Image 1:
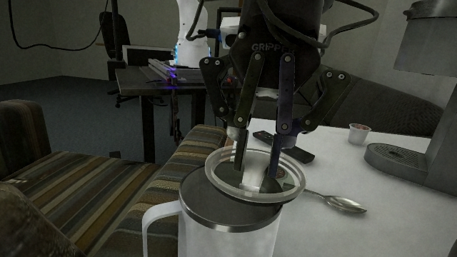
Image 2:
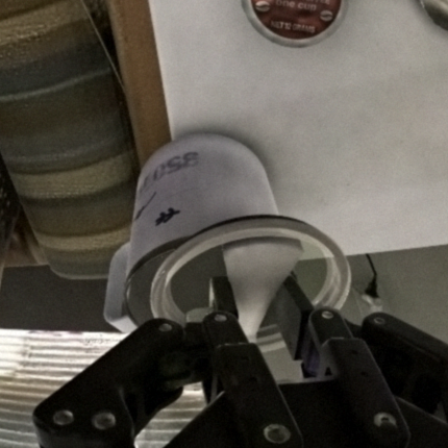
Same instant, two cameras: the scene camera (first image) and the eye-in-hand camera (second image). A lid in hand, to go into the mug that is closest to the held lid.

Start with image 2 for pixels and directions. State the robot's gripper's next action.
Shift the lid 0.0191 m left and 0.0160 m farther from the camera. Then guide it straight in.
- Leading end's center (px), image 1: (253, 176)
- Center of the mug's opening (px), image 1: (231, 186)
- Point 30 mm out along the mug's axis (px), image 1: (235, 155)
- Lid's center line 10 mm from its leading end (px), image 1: (255, 166)
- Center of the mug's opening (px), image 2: (211, 305)
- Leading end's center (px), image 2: (249, 285)
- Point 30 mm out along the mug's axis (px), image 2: (214, 358)
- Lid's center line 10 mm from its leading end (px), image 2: (252, 302)
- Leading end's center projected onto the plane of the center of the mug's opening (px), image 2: (249, 280)
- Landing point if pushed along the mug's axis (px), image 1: (253, 178)
